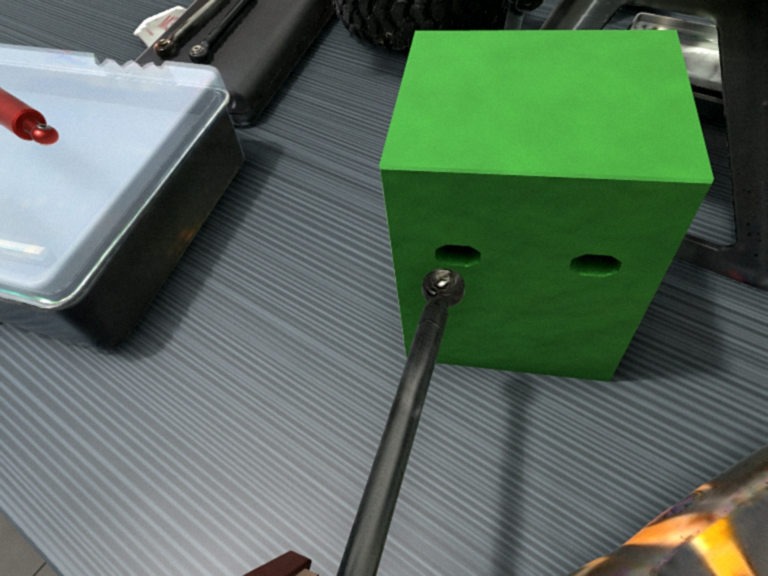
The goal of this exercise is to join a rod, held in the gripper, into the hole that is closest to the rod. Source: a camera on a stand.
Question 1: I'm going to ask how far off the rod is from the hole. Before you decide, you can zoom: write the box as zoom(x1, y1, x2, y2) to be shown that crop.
zoom(310, 150, 570, 410)
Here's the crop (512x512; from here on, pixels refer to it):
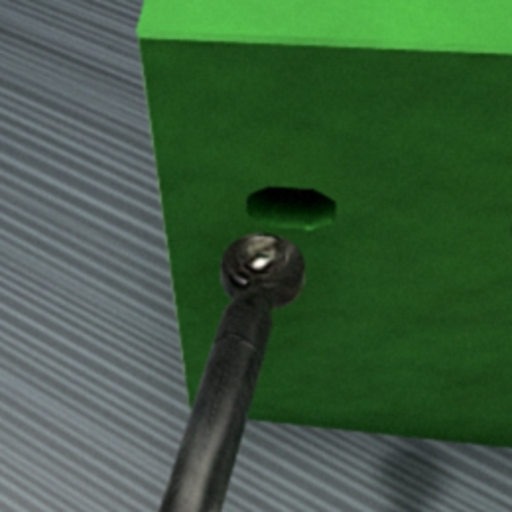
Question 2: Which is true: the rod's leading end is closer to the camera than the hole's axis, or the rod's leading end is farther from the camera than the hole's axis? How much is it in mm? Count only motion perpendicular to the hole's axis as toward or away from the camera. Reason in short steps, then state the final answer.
Leading end at (271, 242), hole at (290, 208)
Gap along the axis ≈ 6.2 mm
Pushed straight in, it lands at (276, 201)
Its miss has a component of 4.7 px closer to the camera
Scale that way ≈ 5.3 px/mm
Offset = 4.7 / 5.3 = 0.9 mm
So: 0.9 mm closer
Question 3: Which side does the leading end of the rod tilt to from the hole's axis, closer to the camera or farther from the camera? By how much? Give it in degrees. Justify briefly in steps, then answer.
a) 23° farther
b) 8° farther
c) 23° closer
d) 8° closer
If it were straight, the rod would be seen about 53° from end-on
It's seen about 45° from end-on
Its tail end leans 53 - 45 = 8° closer to the camera, so its leading end points farther from the camera
So: b
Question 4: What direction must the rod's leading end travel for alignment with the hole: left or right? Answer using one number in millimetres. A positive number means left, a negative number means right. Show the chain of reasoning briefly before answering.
Leading end at (271, 242), hole at (290, 208)
Gap along the axis ≈ 6.2 mm
Pushed straight in, it lands at (276, 201)
Its miss has a component of 15.1 px left
Scale that way ≈ 8.37 px/mm
Offset = 15.1 / 8.37 = 1.8 mm
So: -1.8
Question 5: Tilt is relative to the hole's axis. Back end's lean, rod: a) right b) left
b
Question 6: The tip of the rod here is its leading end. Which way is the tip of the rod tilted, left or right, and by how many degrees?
Right, 7 degrees
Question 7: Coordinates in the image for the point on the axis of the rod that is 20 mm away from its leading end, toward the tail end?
(230, 371)
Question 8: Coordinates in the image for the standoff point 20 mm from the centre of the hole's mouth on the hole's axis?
(273, 348)
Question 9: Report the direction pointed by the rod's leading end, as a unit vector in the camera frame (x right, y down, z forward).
[0.29, -0.69, 0.66]
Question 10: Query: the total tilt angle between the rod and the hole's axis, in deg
11
